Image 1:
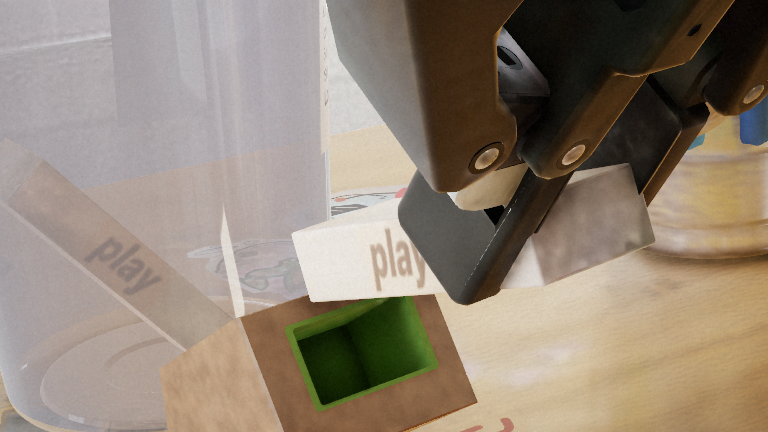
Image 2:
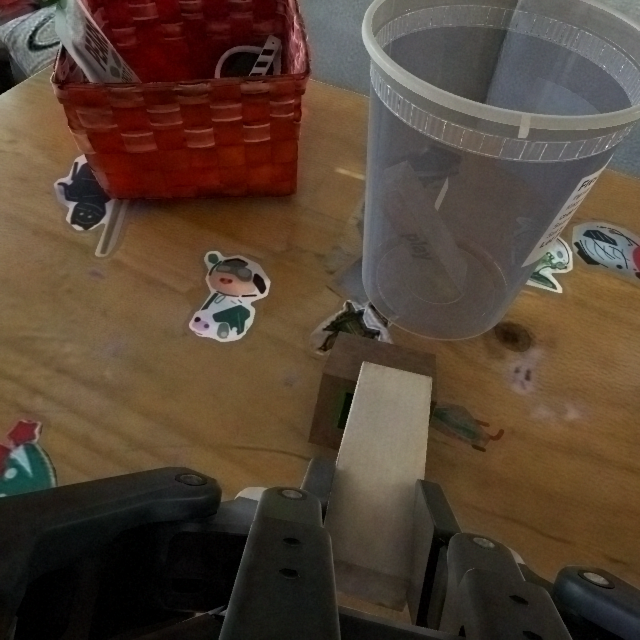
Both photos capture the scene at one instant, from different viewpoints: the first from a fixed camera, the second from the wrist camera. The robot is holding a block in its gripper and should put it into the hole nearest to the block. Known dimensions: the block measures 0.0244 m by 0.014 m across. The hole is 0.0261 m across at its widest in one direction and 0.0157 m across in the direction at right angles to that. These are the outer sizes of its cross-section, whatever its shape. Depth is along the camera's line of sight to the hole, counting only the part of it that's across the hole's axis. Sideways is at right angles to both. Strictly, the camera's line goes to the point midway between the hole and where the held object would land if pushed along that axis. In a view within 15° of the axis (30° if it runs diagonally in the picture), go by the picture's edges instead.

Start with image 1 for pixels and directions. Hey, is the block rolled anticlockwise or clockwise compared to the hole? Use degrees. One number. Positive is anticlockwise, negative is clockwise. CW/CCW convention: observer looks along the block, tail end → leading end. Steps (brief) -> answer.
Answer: Across its leading end, its midline runs from (342, 215) to (362, 284)
Matched to the hole, that would run from (342, 215) to (361, 284)
So it's rolled about 1° anticlockwise
=> 1
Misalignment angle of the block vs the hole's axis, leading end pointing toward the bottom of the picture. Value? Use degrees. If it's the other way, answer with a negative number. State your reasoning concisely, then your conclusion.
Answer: Leading end at (352, 249)
50 mm back along its center line: (498, 233)
If it were straight, that would be at (477, 168)
The difference has a component of 66.6 px toward the bottom of the picture
At about 5.85 px/mm, that's 66.6 / 5.85 = 11.4 mm
Its tail end leans asin(11.4 / 50) = 13° that way, so its leading end points toward the top of the picture
=> -13
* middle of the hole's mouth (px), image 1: (363, 347)
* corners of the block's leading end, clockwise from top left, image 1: (289, 233), (393, 198), (412, 266), (309, 303)
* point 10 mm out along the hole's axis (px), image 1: (386, 335)
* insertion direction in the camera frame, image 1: [-0.44, 0.29, 0.85]
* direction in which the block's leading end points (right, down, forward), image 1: [-0.52, 0.07, 0.85]
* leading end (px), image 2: (393, 383)
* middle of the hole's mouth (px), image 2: (374, 418)
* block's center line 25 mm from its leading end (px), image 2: (384, 433)
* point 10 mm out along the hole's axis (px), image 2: (372, 432)
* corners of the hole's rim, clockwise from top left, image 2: (344, 391), (414, 409), (403, 445), (336, 427)
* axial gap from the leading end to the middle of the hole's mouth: 4.6 mm
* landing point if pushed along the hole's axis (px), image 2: (394, 378)
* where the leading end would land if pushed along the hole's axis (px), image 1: (342, 256)
